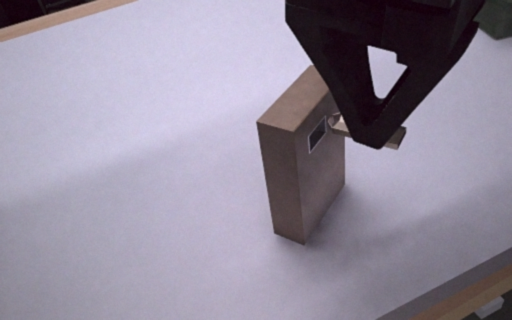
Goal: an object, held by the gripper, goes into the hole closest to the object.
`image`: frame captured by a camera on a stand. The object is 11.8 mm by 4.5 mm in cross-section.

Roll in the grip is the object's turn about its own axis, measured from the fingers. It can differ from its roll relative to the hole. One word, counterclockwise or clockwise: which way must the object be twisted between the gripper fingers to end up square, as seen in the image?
clockwise
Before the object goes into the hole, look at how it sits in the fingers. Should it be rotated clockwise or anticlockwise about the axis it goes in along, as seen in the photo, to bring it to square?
It should be rotated clockwise.
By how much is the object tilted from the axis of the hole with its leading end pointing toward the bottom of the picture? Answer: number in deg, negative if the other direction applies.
0
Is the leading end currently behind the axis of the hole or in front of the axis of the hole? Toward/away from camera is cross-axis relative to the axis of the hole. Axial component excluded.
behind
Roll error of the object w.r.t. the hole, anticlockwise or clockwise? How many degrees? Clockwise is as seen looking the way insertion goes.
anticlockwise, 11°
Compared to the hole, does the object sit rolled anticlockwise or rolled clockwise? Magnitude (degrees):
anticlockwise, 11°
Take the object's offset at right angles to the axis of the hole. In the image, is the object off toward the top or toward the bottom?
Top
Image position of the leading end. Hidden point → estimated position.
(330, 120)
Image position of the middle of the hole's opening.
(317, 134)
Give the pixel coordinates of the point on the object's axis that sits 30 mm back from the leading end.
(386, 135)
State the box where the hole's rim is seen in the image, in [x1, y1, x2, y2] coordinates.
[308, 116, 325, 152]
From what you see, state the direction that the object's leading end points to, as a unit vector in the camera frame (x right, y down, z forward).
[-0.83, -0.27, 0.49]
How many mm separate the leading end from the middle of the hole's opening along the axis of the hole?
3.0 mm
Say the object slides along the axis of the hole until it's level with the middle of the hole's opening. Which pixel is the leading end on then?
(324, 119)
